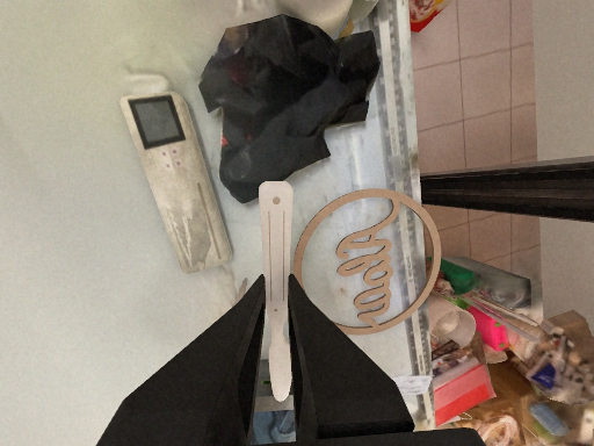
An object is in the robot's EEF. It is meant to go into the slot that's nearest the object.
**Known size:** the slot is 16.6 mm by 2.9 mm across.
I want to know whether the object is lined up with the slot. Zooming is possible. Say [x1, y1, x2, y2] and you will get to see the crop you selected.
[230, 326, 350, 446]
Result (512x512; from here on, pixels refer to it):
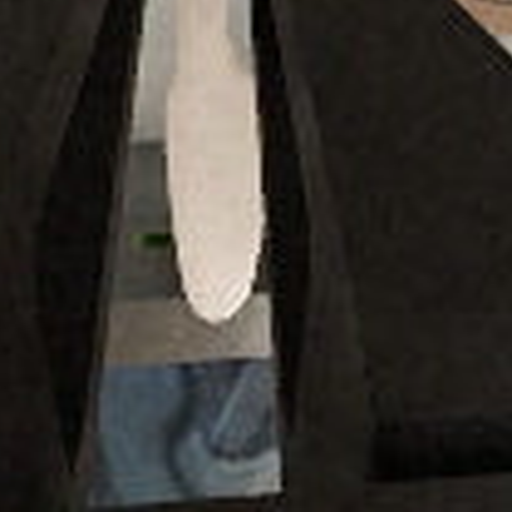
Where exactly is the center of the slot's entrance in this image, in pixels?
[177, 238]
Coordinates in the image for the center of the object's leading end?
[219, 317]
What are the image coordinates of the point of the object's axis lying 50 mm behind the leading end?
[219, 171]
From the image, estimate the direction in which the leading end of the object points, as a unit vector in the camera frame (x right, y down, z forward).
[-0.03, 0.91, 0.40]
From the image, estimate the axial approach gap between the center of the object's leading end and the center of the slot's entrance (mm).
8 mm
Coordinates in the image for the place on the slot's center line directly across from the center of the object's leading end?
[178, 218]
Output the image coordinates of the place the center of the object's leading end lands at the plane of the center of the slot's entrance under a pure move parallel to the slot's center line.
[217, 338]
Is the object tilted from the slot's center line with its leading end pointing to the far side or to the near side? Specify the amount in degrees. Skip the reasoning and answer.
0°
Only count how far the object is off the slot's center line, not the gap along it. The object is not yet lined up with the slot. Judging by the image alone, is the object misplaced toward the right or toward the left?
Toward the right
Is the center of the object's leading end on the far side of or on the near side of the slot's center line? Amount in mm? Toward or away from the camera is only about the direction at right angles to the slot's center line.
near side, 17 mm
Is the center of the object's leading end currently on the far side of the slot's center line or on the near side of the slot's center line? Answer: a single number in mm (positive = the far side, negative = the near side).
-17
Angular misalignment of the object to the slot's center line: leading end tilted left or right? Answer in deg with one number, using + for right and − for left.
+3
